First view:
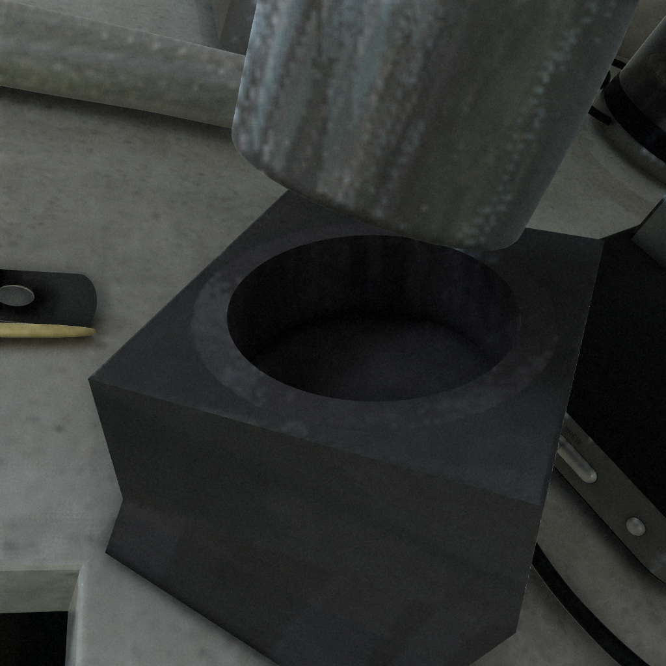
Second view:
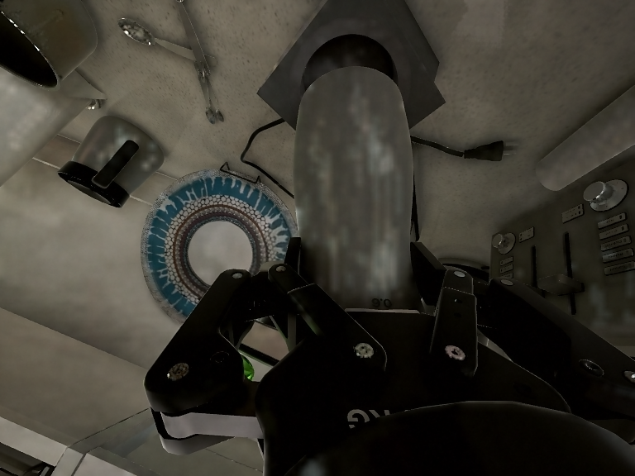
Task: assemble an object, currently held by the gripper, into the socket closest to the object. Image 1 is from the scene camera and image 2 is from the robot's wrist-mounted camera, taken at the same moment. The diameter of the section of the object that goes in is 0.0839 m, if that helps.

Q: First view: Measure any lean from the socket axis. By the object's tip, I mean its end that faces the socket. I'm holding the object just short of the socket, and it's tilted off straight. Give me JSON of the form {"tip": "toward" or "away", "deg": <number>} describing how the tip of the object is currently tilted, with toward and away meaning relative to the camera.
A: {"tip": "toward", "deg": 12.5}

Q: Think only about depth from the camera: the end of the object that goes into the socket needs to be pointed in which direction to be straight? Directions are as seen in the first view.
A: Away from the camera

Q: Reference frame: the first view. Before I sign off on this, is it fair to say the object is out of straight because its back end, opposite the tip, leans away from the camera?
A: Yes

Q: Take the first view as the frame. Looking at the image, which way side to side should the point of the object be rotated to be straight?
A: Right

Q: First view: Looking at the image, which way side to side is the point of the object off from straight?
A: Left
